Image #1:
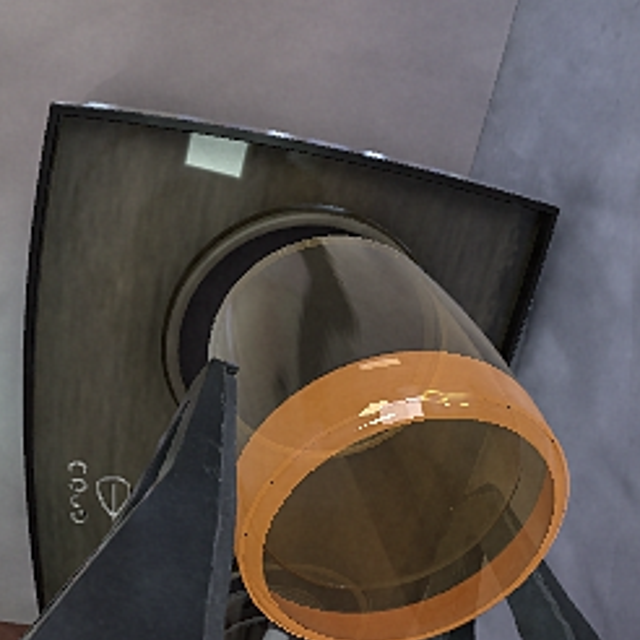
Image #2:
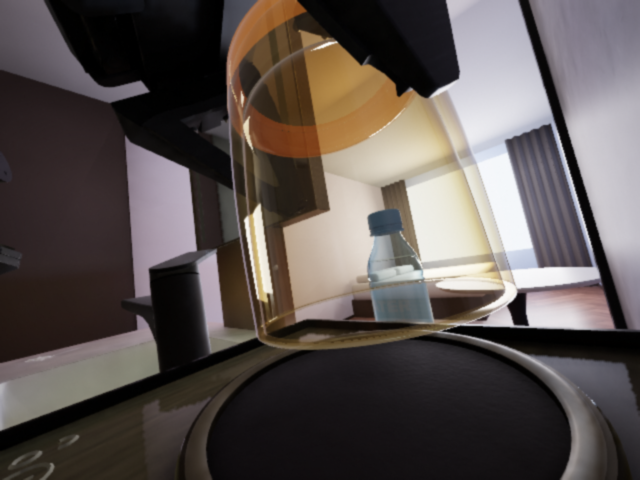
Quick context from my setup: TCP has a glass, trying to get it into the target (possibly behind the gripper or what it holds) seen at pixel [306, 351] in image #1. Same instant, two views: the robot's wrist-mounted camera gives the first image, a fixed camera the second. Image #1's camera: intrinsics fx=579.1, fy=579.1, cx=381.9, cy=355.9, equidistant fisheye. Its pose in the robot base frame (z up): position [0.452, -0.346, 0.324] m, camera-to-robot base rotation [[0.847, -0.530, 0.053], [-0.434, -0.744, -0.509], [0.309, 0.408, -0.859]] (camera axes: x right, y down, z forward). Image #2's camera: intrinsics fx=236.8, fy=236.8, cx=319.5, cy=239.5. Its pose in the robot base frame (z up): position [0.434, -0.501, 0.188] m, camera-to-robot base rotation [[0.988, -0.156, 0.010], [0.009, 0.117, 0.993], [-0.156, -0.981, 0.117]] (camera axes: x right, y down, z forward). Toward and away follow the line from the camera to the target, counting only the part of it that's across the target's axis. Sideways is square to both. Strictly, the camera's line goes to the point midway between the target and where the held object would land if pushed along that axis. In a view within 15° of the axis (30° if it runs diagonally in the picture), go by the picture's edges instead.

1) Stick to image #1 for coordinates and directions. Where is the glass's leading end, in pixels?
(332, 355)
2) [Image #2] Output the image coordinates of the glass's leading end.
(373, 305)
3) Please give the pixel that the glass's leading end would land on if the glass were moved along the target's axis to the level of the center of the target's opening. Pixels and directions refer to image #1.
(318, 331)
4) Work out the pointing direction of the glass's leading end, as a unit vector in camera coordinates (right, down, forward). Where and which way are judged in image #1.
[-0.26, -0.43, 0.86]
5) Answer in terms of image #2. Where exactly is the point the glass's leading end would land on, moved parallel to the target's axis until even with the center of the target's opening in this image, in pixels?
(384, 367)
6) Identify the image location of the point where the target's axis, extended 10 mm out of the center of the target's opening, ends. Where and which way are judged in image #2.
(358, 341)
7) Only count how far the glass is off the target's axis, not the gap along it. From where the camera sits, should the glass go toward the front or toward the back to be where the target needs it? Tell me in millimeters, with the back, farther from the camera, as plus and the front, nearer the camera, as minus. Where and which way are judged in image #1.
+4.4 mm
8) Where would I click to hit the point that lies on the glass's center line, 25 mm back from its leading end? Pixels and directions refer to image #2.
(355, 228)
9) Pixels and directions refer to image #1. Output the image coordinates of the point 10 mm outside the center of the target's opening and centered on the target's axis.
(312, 364)
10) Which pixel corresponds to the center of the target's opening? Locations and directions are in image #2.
(364, 376)
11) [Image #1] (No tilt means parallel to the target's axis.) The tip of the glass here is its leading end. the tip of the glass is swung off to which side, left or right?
right
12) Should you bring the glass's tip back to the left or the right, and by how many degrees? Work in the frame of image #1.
The left, 3.1°
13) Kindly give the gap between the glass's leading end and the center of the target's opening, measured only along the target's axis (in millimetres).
18.6
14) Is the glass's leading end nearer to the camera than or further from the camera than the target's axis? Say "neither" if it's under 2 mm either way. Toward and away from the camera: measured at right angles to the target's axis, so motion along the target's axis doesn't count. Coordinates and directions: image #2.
Further
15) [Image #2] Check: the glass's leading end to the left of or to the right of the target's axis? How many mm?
6.3 mm right
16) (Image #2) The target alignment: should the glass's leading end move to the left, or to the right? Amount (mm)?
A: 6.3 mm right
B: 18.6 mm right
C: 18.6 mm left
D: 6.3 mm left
D
